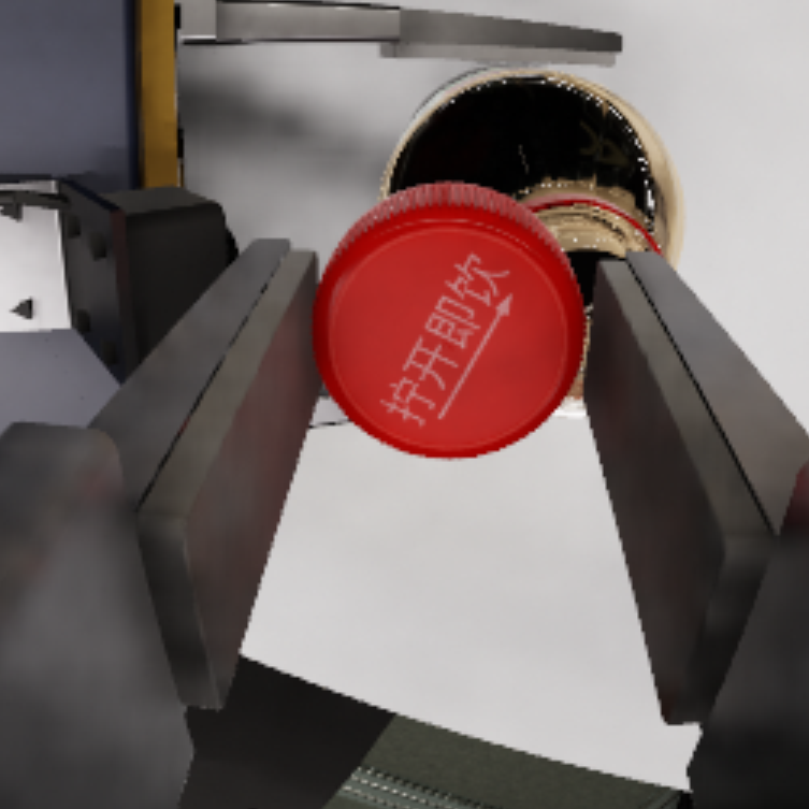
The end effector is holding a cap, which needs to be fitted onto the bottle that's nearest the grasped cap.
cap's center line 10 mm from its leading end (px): (448, 335)
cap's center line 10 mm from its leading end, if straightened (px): (449, 335)
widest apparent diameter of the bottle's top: 195 px
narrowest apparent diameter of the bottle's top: 178 px
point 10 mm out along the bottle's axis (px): (596, 362)

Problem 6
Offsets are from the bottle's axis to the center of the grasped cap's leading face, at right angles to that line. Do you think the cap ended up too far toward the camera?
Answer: Yes

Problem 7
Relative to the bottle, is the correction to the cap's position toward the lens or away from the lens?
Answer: Away from the lens
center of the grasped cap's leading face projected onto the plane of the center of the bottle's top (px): (448, 293)
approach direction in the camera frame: [0.03, -0.33, 0.94]
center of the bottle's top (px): (582, 332)
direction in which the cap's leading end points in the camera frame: [0.04, -0.33, 0.94]
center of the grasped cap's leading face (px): (448, 305)
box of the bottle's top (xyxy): [485, 237, 676, 419]
